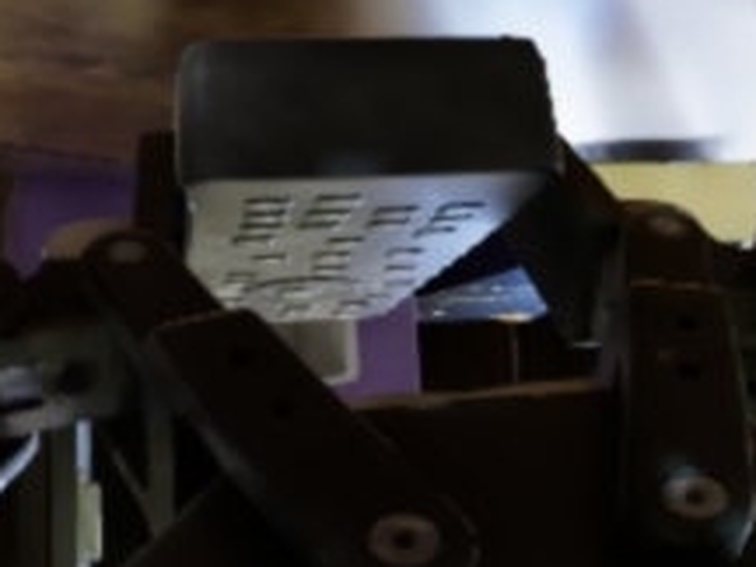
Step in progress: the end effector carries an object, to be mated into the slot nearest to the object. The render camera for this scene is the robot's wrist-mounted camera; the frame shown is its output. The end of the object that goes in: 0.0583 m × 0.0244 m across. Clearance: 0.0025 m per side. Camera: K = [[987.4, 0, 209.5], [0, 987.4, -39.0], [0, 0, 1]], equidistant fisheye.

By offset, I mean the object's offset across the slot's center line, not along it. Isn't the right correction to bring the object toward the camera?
No
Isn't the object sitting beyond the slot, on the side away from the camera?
No
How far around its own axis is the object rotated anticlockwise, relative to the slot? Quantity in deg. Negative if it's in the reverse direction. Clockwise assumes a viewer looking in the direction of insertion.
0
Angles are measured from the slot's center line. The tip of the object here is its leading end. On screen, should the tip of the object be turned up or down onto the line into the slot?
up
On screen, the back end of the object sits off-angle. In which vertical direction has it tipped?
Up
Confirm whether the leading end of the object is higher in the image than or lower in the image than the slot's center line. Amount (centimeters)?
Higher, 1.24 cm
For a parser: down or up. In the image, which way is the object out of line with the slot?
up
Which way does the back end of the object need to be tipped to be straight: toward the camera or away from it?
The back end needs to be tipped away from the camera.
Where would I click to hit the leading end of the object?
(272, 281)
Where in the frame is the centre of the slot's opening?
(250, 333)
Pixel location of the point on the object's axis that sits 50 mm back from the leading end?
(298, 240)
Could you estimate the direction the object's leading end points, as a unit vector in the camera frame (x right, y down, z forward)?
[-0.06, 0.49, 0.87]
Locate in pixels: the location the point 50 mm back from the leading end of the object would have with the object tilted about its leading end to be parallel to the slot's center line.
(348, 251)
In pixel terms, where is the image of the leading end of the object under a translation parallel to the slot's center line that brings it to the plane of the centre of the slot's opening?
(229, 298)
